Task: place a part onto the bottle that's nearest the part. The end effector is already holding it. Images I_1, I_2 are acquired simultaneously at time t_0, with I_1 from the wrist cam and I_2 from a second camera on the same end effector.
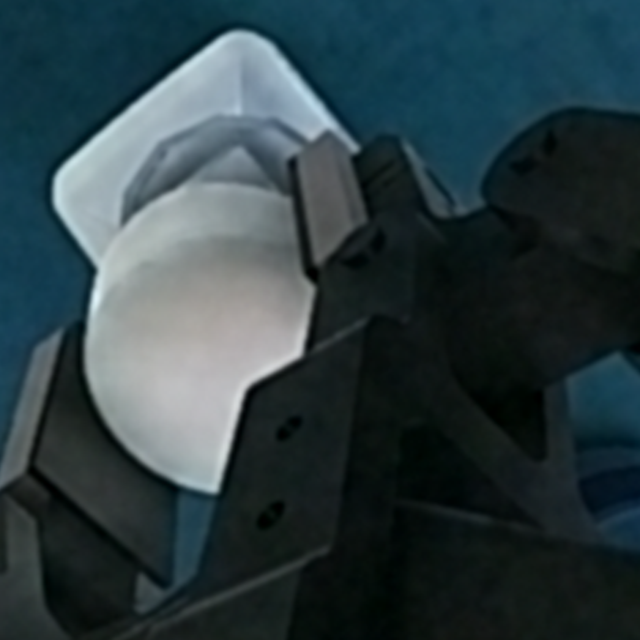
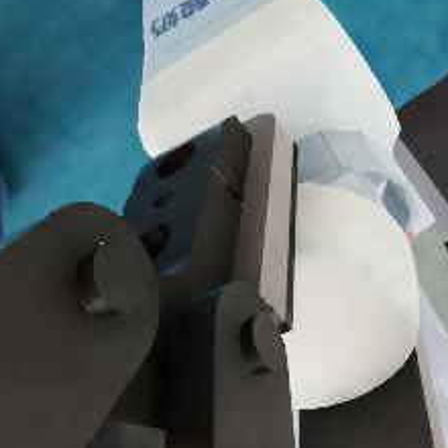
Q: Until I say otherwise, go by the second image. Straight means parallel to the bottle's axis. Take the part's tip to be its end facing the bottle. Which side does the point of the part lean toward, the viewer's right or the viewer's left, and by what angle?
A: The viewer's right, 18°
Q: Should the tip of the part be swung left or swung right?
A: It should be swung left.
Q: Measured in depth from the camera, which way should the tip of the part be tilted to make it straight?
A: Toward the camera
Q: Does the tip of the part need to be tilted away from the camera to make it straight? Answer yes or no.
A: no
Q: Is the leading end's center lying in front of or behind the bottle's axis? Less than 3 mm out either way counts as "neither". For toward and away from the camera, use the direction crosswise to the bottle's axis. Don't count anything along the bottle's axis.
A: in front
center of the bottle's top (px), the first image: (238, 236)
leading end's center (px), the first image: (231, 312)
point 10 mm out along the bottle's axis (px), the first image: (237, 246)
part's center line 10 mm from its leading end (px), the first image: (232, 351)
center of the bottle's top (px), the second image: (338, 234)
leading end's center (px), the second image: (302, 262)
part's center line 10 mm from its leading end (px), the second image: (299, 312)
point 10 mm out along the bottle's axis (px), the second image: (358, 276)
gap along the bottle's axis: 6.0 mm
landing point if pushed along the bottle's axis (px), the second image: (292, 236)
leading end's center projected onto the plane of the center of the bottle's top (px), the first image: (232, 304)
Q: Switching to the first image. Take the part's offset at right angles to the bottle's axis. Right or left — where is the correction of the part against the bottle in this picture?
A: Right
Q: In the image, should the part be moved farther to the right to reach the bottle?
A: Yes
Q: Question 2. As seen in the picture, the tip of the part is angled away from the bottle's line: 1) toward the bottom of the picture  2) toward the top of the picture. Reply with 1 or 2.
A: 2
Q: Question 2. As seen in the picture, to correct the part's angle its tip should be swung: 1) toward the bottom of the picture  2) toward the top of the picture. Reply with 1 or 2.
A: 1
